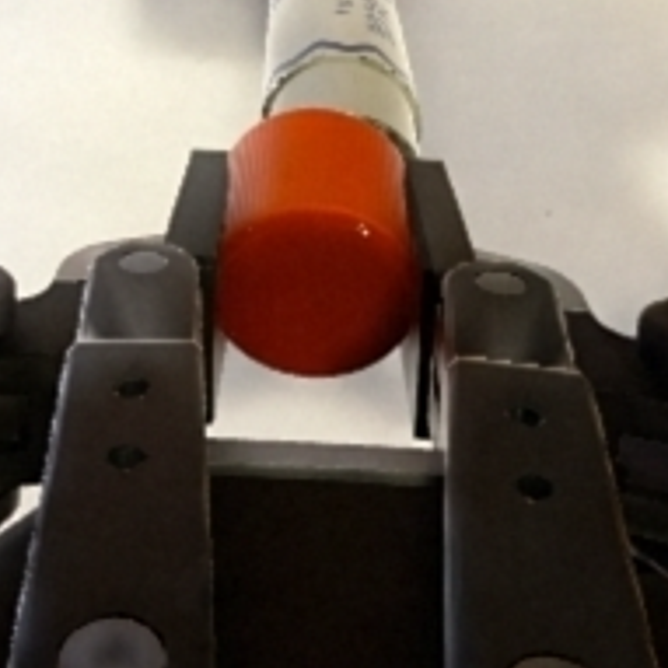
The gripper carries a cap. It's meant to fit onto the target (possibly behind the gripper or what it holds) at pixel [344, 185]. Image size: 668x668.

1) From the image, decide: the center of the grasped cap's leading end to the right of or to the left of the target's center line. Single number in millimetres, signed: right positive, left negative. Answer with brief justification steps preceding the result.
Leading end at (314, 188), target at (344, 185)
Gap along the axis ≈ 4.7 mm
Pushed straight on, it lands at (313, 172)
Its miss has a component of 30.3 px left
Scale that way ≈ 6.76 px/mm
Offset = 30.3 / 6.76 = 4.5 mm
Answer: -4.5
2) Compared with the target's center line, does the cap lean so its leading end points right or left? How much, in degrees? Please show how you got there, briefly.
Leading end at (314, 188)
20 mm back along its center line: (312, 277)
If it were straight, that would be at (315, 266)
The difference has a component of 3.6 px left
At about 7.85 px/mm, that's 3.6 / 7.85 = 0.5 mm
Its back end leans asin(0.5 / 20) = 1° that way, so its leading end points right
Answer: 1° right
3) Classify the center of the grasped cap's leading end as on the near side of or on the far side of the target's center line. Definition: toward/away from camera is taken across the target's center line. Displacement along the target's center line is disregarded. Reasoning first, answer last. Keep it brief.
Leading end at (314, 188), target at (344, 185)
Gap along the axis ≈ 4.7 mm
Pushed straight on, it lands at (313, 172)
Its miss has a component of 13.4 px to the near side
Scale that way ≈ 6.01 px/mm
Offset = 13.4 / 6.01 = 2.2 mm
Answer: near side
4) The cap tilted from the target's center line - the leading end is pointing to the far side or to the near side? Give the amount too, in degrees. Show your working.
Leading end at (314, 188)
20 mm back along its center line: (312, 277)
If it were straight, that would be at (315, 266)
The difference has a component of 11.9 px to the far side
At about 6.8 px/mm, that's 11.9 / 6.8 = 1.8 mm
Its back end leans asin(1.8 / 20) = 5° that way, so its leading end points to the near side
Answer: 5° to the near side
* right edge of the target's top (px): (425, 183)
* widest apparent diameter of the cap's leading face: 188 px
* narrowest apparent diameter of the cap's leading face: 157 px
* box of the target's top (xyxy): [265, 113, 424, 254]
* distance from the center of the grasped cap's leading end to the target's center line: 5.0 mm
